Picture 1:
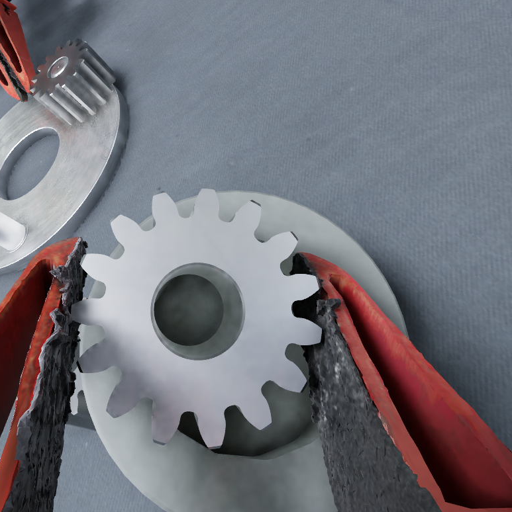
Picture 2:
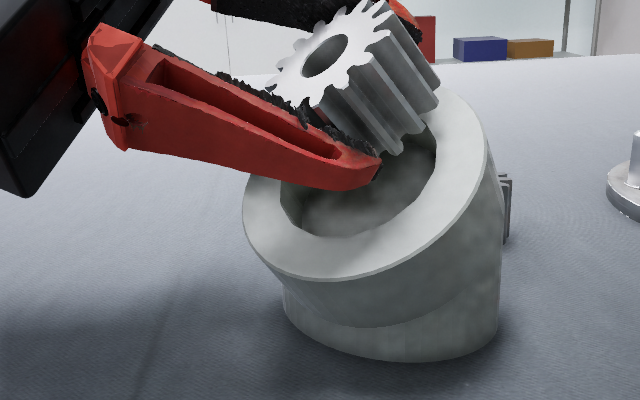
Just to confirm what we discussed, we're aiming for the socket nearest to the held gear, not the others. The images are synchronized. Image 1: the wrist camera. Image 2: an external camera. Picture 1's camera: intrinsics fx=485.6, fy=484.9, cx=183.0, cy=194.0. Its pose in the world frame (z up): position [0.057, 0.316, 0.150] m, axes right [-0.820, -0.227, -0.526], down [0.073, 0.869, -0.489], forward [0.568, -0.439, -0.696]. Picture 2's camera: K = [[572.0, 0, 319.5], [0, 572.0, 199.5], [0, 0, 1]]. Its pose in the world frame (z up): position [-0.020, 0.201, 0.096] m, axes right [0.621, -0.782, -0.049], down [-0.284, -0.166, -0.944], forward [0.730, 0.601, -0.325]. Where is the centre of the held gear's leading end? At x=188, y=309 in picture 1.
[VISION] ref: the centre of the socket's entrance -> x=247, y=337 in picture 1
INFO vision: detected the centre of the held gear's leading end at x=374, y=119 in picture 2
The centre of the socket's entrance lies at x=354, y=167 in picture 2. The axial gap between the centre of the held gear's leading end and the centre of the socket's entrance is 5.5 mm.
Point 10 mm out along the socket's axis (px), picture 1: x=255, y=329
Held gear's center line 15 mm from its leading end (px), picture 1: x=193, y=309
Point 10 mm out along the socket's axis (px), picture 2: x=341, y=144
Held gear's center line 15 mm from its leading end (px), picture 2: x=345, y=82
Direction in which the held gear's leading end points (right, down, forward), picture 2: [0.59, 0.58, 0.56]
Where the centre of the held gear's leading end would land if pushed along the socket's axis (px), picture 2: x=381, y=132
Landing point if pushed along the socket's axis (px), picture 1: x=187, y=314
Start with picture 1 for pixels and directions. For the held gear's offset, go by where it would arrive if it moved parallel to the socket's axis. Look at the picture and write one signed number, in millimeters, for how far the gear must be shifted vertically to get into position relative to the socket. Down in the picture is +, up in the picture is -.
+4.9 mm
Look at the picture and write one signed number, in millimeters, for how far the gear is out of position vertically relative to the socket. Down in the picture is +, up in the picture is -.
-4.9 mm
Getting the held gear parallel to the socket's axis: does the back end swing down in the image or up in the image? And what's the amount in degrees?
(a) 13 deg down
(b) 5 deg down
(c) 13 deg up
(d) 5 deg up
c
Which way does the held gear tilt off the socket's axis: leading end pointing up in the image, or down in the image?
Up
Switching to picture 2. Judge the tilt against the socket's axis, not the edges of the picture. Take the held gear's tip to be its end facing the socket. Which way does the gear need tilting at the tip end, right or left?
Left
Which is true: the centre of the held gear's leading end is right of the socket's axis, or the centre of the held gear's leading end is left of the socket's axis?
Right
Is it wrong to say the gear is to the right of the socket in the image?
No
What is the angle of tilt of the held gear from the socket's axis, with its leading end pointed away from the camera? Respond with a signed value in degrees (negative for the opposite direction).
-7
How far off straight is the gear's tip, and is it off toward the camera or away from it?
7°, toward the camera
